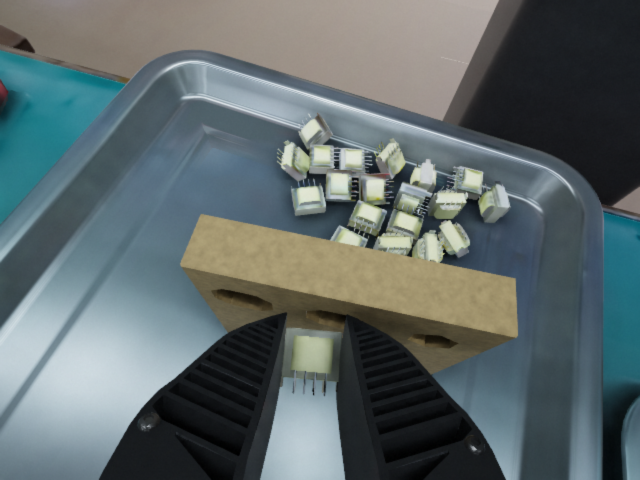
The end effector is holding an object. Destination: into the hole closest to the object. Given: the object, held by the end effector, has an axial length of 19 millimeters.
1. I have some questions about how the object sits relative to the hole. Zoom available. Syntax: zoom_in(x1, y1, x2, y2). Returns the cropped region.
zoom_in(240, 270, 400, 430)
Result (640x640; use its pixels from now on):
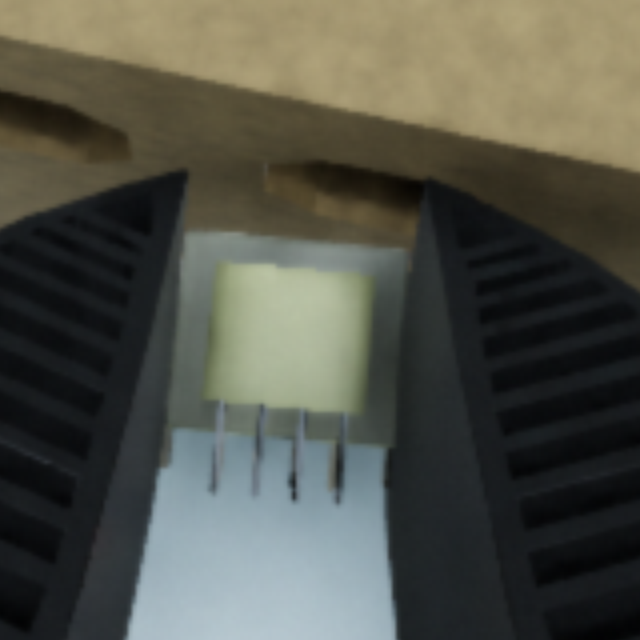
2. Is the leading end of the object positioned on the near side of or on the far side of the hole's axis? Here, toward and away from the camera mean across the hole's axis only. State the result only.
Near side
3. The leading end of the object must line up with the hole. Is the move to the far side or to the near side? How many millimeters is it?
3 mm to the far side
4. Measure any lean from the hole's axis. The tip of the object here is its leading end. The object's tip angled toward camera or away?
toward
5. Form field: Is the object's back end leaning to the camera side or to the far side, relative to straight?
The back end leans 11° to the far side.
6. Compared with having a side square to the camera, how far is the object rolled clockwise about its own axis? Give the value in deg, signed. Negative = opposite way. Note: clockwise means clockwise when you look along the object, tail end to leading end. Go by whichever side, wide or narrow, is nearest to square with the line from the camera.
1
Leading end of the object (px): [297, 241]
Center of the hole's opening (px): [385, 202]
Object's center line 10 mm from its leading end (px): [285, 372]
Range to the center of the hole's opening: 12.6 cm
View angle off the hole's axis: 74°
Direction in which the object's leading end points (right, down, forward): [0.09, -0.95, 0.29]
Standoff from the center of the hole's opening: 5 mm
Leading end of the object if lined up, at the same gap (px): [373, 266]
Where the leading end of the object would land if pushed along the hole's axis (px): [310, 176]
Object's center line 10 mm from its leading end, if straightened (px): [270, 368]
